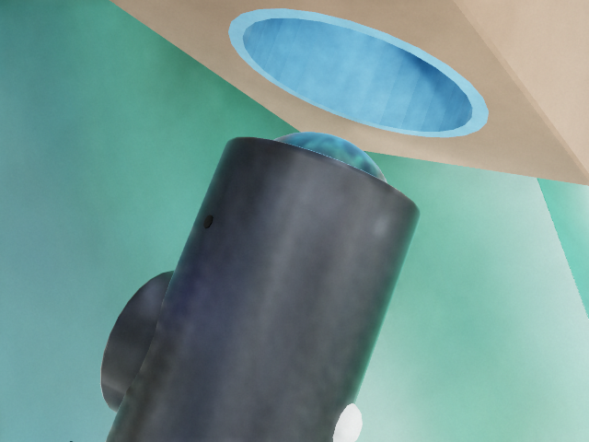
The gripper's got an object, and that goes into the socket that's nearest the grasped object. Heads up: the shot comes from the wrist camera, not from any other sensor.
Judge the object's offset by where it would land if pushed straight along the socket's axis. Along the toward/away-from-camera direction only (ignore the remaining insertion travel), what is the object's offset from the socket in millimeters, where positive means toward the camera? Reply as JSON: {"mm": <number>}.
{"mm": -11}
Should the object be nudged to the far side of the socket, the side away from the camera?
No
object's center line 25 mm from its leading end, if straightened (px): (302, 237)
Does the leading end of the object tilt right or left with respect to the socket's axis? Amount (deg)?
right, 1°
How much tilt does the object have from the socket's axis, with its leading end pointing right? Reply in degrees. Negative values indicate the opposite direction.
+1
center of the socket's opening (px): (354, 81)
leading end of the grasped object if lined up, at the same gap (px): (337, 128)
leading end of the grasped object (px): (338, 140)
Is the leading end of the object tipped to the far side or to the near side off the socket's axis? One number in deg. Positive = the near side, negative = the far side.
-2
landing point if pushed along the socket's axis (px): (353, 97)
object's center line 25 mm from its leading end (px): (301, 237)
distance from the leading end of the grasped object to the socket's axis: 11 mm
